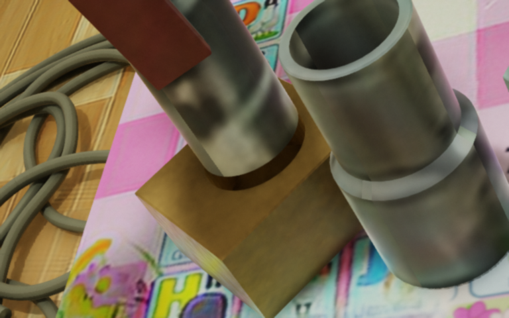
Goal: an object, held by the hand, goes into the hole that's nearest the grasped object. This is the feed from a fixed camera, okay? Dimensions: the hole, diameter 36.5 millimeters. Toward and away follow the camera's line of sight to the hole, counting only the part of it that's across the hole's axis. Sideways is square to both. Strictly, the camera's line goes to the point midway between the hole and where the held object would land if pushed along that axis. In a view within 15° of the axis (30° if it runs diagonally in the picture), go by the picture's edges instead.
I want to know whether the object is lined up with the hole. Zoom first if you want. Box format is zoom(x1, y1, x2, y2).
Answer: zoom(170, 80, 370, 280)
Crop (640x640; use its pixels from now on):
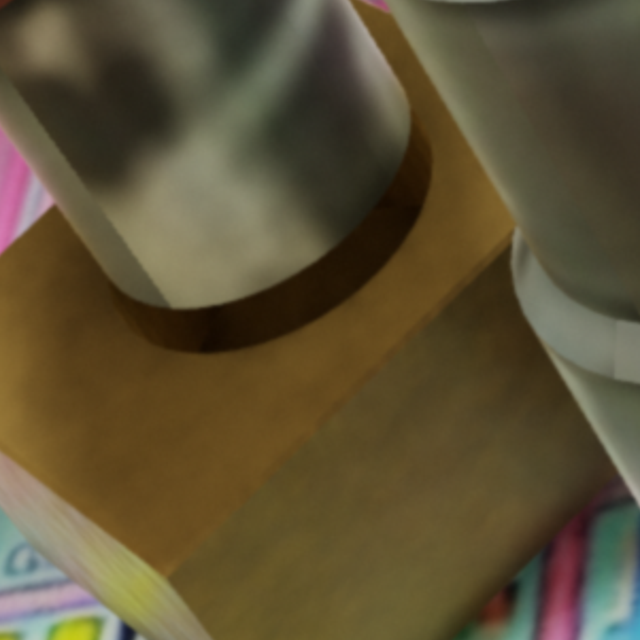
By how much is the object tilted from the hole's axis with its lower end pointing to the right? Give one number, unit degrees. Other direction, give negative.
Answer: 0
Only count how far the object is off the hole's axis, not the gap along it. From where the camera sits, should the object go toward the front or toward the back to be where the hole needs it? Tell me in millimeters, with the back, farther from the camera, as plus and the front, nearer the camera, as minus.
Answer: -3.3 mm
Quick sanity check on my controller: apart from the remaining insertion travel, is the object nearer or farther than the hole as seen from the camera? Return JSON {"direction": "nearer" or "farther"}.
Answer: {"direction": "farther"}
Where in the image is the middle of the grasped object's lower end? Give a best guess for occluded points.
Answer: (252, 177)
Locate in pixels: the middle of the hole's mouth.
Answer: (267, 214)
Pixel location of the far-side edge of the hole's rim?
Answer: (209, 126)
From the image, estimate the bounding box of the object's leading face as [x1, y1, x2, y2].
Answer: [100, 54, 410, 308]
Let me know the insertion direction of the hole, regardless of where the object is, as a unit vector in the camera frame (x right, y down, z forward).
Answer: [0.43, 0.65, 0.62]
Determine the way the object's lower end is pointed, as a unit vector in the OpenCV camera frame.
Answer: [0.45, 0.67, 0.59]
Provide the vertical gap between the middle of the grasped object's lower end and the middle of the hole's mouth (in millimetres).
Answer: 2.6 mm
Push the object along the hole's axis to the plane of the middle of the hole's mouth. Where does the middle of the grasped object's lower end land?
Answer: (263, 194)
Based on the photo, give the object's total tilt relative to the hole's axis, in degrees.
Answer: 2°
